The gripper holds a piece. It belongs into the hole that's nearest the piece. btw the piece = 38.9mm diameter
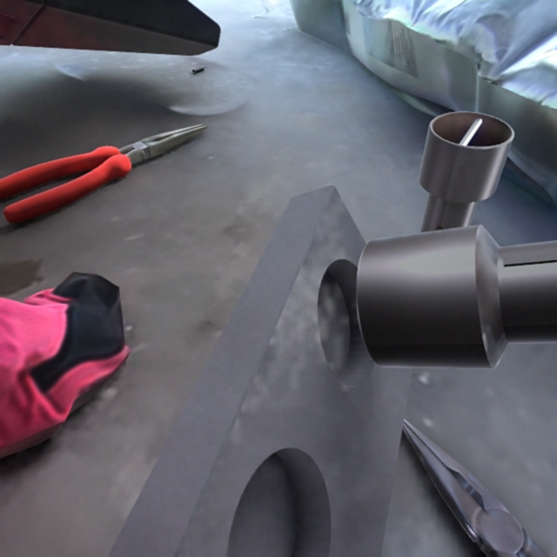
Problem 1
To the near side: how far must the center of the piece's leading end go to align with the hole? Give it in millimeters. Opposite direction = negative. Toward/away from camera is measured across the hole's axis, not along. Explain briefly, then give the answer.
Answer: Leading end at (380, 302), hole at (350, 321)
Gap along the axis ≈ 10.5 mm
Pushed straight in, it lands at (349, 306)
Its miss has a component of 0.6 px to the far side
Scale that way ≈ 1.44 px/mm
Offset = 0.6 / 1.44 = 0.4 mm
Final answer: 0.4
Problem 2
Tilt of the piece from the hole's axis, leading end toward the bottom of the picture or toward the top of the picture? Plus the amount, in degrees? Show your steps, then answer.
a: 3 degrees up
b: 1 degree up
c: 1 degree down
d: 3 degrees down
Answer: Leading end at (380, 302)
30 mm back along its center line: (486, 296)
If it were straight, that would be at (484, 290)
The difference has a component of 5.9 px toward the bottom of the picture
At about 3.71 px/mm, that's 5.9 / 3.71 = 1.6 mm
Its back end leans asin(1.6 / 30) = 3° that way, so its leading end points toward the top of the picture
Final answer: a
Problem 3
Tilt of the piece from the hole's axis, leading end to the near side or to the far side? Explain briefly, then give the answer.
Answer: If it were straight, the piece would be seen about 67° from end-on
It's seen about 71° from end-on
Its back end leans 71 - 67 = 4° to the far side, so its leading end points to the near side
Final answer: near side
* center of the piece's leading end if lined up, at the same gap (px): (381, 318)
